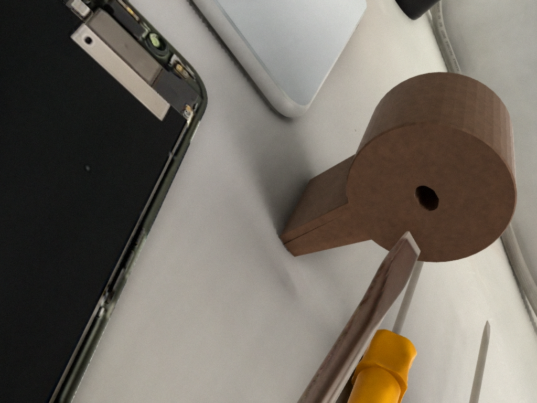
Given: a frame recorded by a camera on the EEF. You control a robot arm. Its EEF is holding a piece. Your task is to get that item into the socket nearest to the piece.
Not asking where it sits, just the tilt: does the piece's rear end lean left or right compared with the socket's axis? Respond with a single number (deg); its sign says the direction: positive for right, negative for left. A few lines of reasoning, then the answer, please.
Leading end at [413, 241]
30 mm back along its center line: [352, 342]
If it were straight, that would be at [393, 341]
The difference has a component of 41.0 px left
At about 5.65 px/mm, that's 41.0 / 5.65 = 7.3 mm
Its rear end leans asin(7.3 / 30) = 14° that way, so its leading end points right
Answer: -14
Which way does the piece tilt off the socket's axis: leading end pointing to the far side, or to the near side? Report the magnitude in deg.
near side, 8°
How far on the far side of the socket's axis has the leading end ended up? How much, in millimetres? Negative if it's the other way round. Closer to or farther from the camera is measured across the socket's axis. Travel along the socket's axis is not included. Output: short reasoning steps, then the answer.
Leading end at [413, 241], socket at [426, 198]
Gap along the axis ≈ 27.4 mm
Pushed straight in, it lands at [425, 179]
Its miss has a component of 18.8 px to the near side
Scale that way ≈ 3.26 px/mm
Offset = 18.8 / 3.26 = 5.8 mm
Answer: -5.8
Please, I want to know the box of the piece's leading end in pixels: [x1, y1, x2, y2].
[405, 230, 421, 252]
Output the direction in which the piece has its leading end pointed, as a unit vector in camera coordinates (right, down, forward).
[0.54, -0.58, 0.61]
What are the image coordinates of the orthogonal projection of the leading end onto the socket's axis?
[414, 262]
